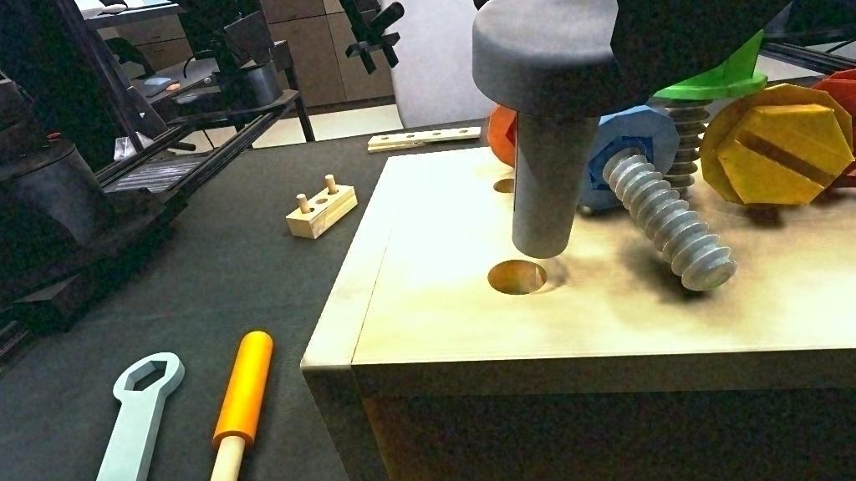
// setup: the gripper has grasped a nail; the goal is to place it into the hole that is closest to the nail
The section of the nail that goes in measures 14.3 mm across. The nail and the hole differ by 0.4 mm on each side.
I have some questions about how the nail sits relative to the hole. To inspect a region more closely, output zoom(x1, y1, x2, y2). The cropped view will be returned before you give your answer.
zoom(290, 20, 690, 420)
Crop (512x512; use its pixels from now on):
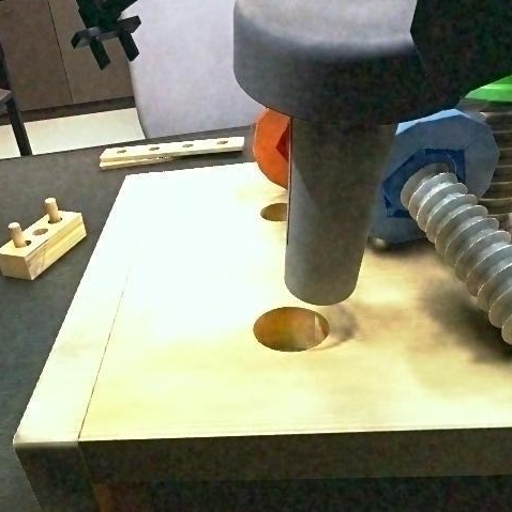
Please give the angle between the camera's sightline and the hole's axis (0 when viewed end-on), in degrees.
52
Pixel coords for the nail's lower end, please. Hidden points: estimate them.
[319, 279]
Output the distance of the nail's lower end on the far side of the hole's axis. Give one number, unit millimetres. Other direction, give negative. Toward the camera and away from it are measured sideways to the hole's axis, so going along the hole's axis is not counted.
3.0
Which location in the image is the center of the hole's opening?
[290, 327]
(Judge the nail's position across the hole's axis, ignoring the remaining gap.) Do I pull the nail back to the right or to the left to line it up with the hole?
left
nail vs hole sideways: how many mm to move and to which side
6.0 mm, left
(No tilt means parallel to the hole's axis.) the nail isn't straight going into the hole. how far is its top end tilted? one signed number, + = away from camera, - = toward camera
-15°
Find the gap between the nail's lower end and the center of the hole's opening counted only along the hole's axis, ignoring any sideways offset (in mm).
9.7
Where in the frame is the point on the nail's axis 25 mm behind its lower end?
[334, 178]
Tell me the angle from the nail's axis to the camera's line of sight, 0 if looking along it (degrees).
43
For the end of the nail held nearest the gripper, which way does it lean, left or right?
right
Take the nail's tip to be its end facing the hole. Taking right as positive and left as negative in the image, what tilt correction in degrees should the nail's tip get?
5°
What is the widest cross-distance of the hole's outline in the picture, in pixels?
75
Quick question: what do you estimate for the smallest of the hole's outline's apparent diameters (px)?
45
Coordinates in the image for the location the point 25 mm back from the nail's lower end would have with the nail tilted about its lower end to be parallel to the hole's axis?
[318, 160]
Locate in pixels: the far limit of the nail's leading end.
[319, 254]
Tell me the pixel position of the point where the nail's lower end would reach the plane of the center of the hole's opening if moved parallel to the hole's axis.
[320, 318]
